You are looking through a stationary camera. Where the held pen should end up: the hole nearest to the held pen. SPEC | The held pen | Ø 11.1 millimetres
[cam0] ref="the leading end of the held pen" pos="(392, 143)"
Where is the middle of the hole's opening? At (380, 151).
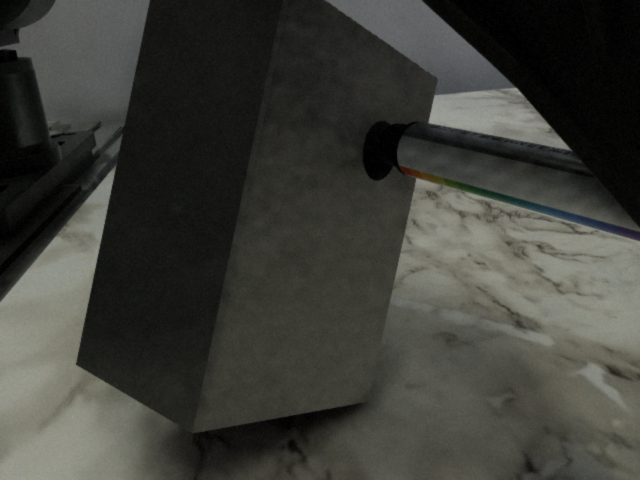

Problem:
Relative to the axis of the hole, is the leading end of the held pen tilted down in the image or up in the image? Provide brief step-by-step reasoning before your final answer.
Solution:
Leading end at (392, 143)
30 mm back along its center line: (505, 170)
If it were straight, that would be at (531, 156)
The difference has a component of 16.4 px down in the image
At about 5.68 px/mm, that's 16.4 / 5.68 = 2.9 mm
Its rear end leans asin(2.9 / 30) = 6° that way, so its leading end points up in the image
Final answer: up
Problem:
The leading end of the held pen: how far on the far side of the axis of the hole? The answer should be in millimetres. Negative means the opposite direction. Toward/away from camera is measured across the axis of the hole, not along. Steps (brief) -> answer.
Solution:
Leading end at (392, 143), hole at (380, 151)
Gap along the axis ≈ 3.5 mm
Pushed straight in, it lands at (379, 142)
Its miss has a component of 1.7 px toward the camera
Scale that way ≈ 2.59 px/mm
Offset = 1.7 / 2.59 = 0.7 mm
Final answer: -0.7
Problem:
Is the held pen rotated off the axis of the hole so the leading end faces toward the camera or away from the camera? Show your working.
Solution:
If it were straight, the held pen would be seen about 57° from end-on
It's seen about 42° from end-on
Its rear end leans 57 - 42 = 15° toward the camera, so its leading end points away from the camera
Final answer: away
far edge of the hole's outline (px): (396, 152)
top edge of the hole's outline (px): (383, 120)
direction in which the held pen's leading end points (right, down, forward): [-0.56, -0.28, 0.78]
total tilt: 16°
